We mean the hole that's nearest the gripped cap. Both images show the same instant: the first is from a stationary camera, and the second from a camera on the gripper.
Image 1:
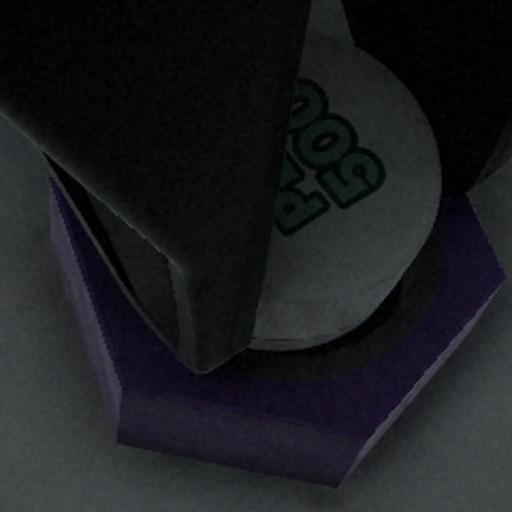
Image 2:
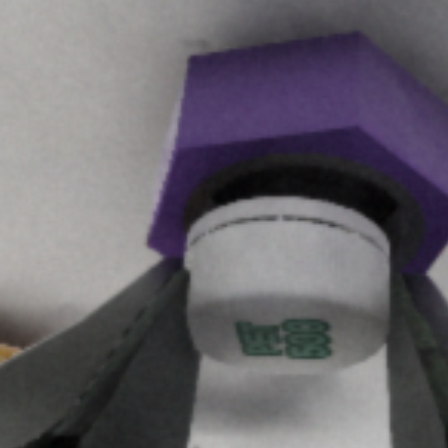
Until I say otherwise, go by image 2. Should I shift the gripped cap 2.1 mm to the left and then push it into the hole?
Not yet. That move goes the wrong way. Swing the gripped cap's tail end 5.8° toward the viewer, pivoting on its leading end. Move the gripped cap 2.1 mm to the right. Then guide it straight in.
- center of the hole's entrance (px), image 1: (281,225)
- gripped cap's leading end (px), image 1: (268,216)
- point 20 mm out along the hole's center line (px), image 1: (311,127)
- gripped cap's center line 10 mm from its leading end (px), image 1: (288,176)
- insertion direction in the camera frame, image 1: [-0.16, 0.40, 0.90]
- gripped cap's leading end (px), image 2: (288,249)
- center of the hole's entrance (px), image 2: (303,230)
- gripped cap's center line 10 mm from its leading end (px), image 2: (285,310)
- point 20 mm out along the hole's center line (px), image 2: (298,347)
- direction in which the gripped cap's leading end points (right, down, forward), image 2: [0.01, -0.85, 0.52]
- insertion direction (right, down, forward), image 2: [0.01, -0.79, 0.61]
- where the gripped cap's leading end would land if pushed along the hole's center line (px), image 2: (289,229)
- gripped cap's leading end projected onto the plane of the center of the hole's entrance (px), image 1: (264,232)
